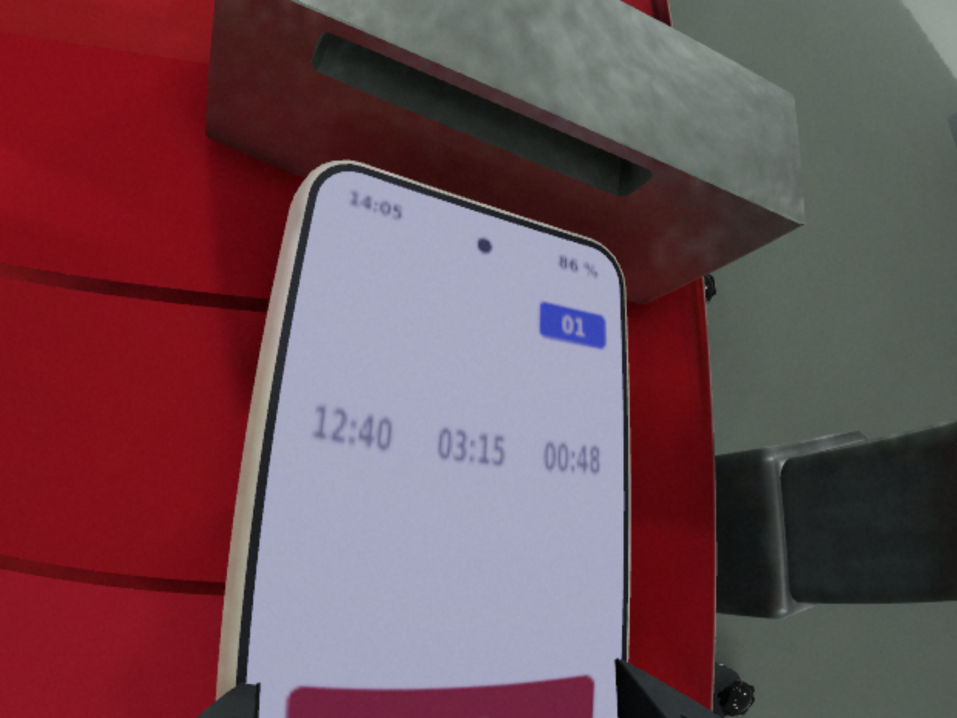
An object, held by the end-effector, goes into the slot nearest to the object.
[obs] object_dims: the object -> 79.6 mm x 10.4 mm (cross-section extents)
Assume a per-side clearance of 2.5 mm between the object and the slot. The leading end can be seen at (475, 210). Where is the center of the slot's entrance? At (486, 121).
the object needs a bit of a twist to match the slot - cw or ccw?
ccw

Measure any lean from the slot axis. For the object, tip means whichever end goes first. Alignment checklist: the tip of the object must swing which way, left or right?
right

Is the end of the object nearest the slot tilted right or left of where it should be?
left

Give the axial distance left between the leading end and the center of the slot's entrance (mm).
19.1 mm

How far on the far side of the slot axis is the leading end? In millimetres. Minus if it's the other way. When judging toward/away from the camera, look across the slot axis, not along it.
7.0

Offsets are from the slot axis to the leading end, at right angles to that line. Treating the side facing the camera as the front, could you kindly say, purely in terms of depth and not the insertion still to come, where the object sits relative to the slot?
Behind it

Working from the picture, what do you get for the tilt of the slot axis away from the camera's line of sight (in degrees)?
55°

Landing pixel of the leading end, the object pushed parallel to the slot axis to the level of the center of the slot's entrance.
(492, 140)

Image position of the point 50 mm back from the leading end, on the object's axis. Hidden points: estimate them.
(459, 436)

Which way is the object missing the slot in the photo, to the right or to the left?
It's missing it to the right.

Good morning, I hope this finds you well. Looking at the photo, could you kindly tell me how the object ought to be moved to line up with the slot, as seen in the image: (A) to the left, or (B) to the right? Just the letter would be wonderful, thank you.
A

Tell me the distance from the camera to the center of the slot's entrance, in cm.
15.1 cm

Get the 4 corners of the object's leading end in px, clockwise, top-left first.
(337, 150), (609, 241), (585, 254), (323, 171)

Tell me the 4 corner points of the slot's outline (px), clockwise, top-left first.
(321, 28), (658, 173), (623, 199), (308, 68)

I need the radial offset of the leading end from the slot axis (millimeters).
7.3 mm
